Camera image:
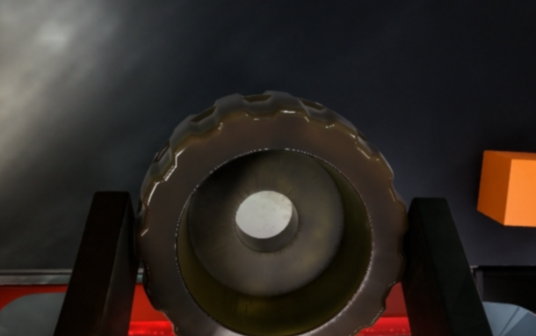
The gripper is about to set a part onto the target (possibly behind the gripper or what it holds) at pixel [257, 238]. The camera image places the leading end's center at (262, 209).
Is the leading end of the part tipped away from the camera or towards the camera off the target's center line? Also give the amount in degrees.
0°
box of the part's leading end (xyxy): [143, 90, 377, 319]
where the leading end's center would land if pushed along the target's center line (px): (260, 202)
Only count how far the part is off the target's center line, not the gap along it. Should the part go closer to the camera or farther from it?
Farther
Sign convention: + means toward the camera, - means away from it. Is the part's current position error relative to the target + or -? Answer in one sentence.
The error is +.
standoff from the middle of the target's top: 7.9 mm
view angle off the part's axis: 15°
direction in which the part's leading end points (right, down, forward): [-0.07, -0.17, 0.98]
